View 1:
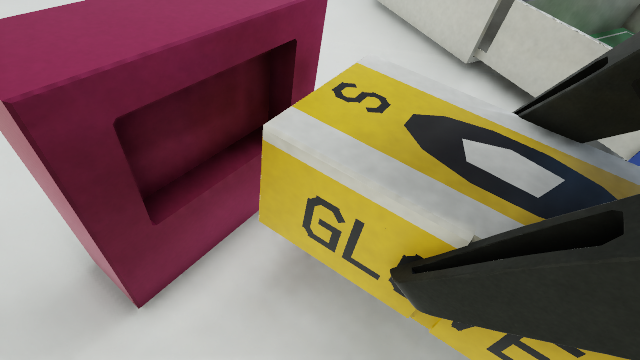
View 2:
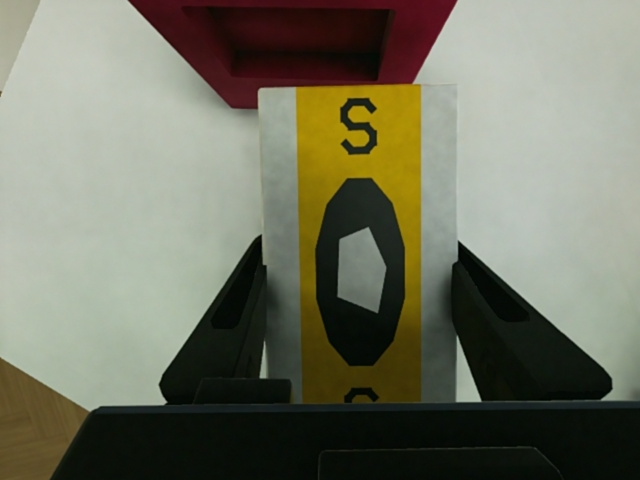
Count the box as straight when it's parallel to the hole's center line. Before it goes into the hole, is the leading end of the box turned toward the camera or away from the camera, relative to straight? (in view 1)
toward
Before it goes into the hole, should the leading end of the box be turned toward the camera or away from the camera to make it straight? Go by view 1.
away
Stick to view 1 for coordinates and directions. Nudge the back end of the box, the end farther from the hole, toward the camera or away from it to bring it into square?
Toward the camera
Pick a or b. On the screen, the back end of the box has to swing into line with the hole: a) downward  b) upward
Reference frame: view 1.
a
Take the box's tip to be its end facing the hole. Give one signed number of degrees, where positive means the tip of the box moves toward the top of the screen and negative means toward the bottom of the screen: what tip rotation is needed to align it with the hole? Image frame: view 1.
4
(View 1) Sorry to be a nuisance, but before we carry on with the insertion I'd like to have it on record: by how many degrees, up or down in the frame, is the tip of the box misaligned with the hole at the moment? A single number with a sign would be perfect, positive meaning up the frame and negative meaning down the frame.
-4°
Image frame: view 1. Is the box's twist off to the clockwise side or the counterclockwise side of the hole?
clockwise
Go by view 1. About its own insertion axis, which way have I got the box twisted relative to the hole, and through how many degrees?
Clockwise, through 3 degrees.
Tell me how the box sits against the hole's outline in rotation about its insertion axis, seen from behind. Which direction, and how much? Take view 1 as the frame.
Clockwise, 3 degrees
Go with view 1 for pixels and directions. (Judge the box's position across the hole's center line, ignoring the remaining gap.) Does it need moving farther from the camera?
No.
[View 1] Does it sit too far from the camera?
Yes.
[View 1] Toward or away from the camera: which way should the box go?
Toward the camera
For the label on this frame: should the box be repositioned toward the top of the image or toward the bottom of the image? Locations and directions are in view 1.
Bottom
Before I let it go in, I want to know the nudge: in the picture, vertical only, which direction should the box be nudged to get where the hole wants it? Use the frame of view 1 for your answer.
Down
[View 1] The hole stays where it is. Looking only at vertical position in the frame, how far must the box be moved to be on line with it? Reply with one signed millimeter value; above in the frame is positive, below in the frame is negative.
-17.2 mm
